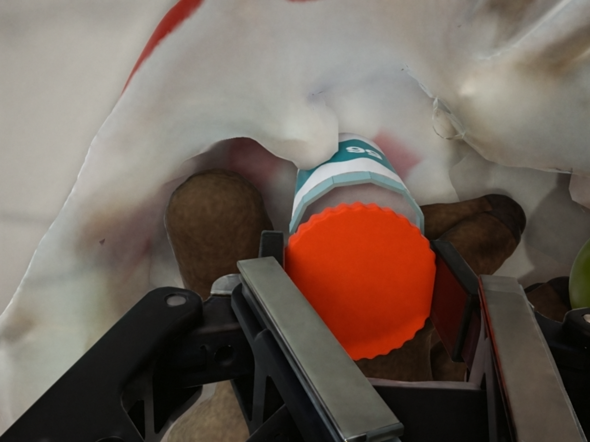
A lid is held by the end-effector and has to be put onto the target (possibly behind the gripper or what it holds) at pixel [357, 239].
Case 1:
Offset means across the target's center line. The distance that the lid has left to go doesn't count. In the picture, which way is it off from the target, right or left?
left
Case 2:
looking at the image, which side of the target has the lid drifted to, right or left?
left
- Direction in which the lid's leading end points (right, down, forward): [-0.04, -0.23, 0.97]
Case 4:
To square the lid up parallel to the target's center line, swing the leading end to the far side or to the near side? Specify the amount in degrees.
16 degrees to the near side
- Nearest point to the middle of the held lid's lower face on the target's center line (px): [361, 256]
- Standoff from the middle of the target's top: 9.6 mm
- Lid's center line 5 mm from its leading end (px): [357, 283]
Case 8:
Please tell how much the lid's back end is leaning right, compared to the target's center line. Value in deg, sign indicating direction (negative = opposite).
5
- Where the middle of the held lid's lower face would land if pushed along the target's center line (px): [351, 261]
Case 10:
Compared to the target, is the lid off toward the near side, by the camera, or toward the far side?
Toward the far side, 8.2 mm.
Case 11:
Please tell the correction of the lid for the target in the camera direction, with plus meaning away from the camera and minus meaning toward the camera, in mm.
-8.2 mm
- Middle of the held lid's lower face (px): [355, 278]
